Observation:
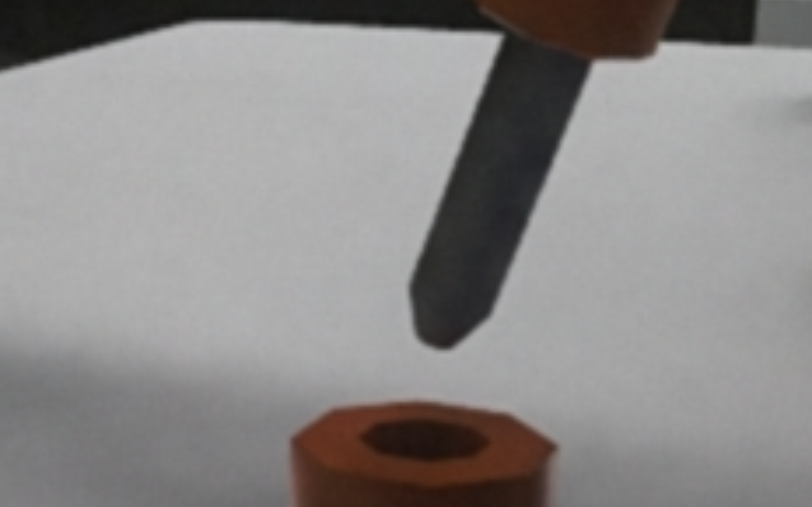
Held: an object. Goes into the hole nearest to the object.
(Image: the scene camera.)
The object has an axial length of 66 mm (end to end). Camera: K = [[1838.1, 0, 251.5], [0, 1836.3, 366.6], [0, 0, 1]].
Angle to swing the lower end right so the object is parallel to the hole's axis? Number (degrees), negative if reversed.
+17
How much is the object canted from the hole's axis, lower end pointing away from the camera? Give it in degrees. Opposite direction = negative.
+10
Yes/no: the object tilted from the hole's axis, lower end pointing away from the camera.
yes
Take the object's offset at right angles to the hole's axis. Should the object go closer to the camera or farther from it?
Closer
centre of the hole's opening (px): (424, 439)
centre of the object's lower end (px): (433, 341)
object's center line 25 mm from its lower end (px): (544, 57)
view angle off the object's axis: 66°
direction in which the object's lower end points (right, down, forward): [-0.29, 0.84, 0.45]
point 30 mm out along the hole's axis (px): (441, 66)
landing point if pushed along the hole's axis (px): (429, 428)
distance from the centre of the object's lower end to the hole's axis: 2.9 mm
